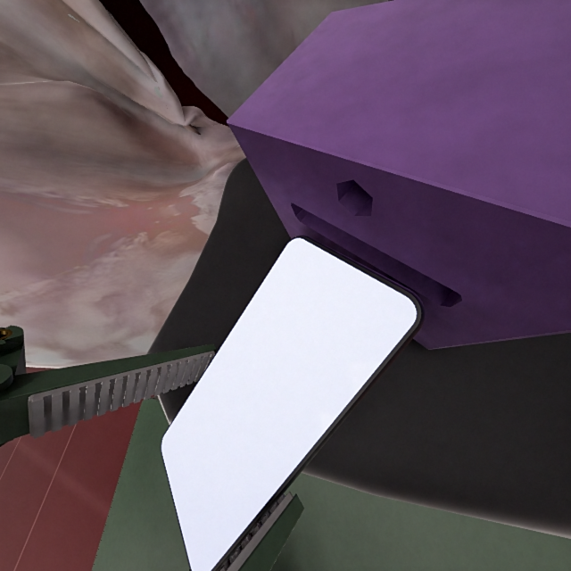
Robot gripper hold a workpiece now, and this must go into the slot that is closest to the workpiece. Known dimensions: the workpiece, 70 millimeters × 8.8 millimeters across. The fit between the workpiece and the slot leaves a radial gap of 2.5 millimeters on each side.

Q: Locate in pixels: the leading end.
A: (351, 260)
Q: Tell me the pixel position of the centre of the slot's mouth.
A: (354, 246)
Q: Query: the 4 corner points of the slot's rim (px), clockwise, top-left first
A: (289, 201), (467, 297), (446, 309), (297, 220)
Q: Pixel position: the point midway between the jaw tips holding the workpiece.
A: (247, 413)
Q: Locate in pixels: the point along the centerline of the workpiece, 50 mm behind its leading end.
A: (289, 347)
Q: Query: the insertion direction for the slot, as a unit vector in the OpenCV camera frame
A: [0.68, -0.73, 0.03]
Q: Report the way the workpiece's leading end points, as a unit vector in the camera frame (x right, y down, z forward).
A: [0.55, -0.82, -0.14]
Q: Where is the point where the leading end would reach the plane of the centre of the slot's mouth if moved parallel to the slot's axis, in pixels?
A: (355, 255)
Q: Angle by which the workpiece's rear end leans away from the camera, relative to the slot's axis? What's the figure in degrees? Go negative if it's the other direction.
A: 11
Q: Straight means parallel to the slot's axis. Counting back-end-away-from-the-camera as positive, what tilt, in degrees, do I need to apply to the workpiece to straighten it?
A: -11 degrees
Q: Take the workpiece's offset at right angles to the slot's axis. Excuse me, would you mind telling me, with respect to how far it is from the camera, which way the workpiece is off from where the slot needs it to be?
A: Too far from the camera
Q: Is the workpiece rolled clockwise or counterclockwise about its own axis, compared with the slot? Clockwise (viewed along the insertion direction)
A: counterclockwise
